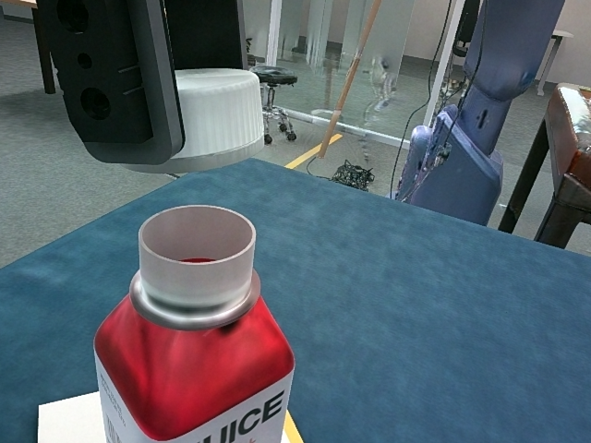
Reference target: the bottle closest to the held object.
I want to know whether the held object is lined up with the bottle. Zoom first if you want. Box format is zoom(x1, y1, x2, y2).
zoom(70, 40, 350, 320)
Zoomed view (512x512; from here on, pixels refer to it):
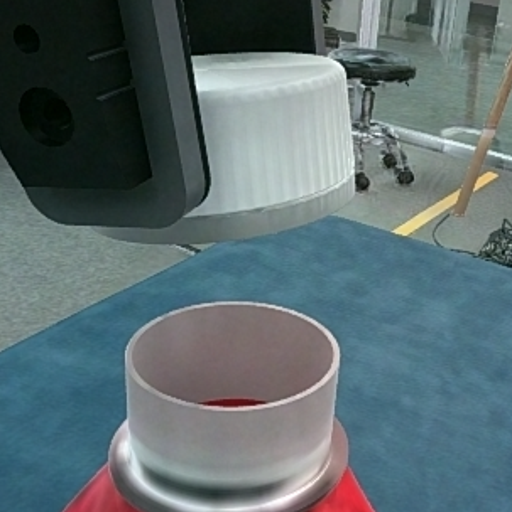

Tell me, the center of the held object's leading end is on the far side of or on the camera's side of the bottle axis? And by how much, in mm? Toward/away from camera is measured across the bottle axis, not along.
6 mm to the far side

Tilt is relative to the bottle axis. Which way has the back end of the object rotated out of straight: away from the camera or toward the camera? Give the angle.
Away from the camera, 5°

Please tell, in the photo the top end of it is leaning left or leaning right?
left

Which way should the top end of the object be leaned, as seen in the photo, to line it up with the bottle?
Right
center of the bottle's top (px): (235, 349)
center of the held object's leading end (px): (224, 200)
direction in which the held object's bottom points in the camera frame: [0.05, 0.89, 0.45]
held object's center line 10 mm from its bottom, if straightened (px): (224, 138)
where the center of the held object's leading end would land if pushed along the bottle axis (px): (224, 330)
